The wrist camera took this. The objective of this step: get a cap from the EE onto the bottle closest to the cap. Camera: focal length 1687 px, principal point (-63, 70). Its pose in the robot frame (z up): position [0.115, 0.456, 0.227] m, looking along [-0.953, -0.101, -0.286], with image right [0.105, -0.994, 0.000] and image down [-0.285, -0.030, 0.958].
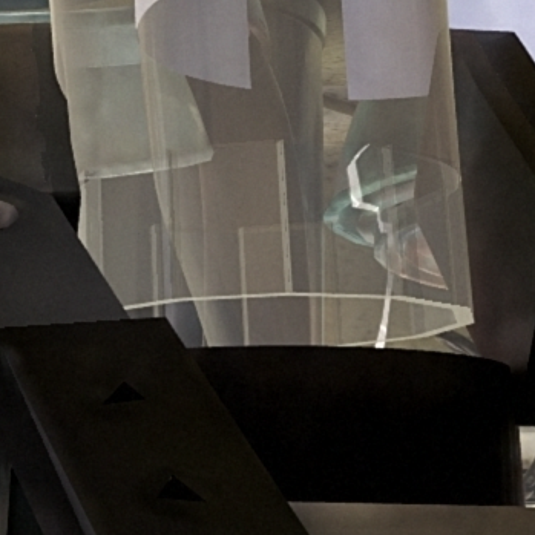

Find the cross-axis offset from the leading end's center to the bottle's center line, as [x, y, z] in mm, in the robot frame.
[4.2, 1.8, 0.0]
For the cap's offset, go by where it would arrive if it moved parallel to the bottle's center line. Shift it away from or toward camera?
Toward
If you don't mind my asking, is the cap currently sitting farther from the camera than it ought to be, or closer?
farther
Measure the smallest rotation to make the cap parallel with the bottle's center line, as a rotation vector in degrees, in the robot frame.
[1, 1, 0]
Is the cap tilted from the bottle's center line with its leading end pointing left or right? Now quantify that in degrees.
right, 1°
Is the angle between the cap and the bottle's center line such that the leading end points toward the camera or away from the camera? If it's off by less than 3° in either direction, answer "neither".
neither
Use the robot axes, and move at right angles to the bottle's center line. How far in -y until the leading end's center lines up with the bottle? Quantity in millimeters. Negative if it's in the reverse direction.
-1.8
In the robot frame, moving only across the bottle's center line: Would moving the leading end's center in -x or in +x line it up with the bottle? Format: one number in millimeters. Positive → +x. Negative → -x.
+4.2
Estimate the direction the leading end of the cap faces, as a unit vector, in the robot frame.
[0.02, -0.02, -1.00]
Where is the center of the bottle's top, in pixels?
(264, 325)
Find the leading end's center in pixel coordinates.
(272, 372)
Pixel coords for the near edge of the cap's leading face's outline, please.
(271, 344)
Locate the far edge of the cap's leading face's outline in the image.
(273, 393)
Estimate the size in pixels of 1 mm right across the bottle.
11.7
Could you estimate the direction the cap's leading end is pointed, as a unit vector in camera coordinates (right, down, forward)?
[0.02, -0.96, 0.27]
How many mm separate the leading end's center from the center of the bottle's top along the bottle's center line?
3.6 mm
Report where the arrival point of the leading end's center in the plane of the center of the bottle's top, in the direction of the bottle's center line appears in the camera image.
(270, 331)
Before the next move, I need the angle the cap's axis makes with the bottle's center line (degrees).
1°
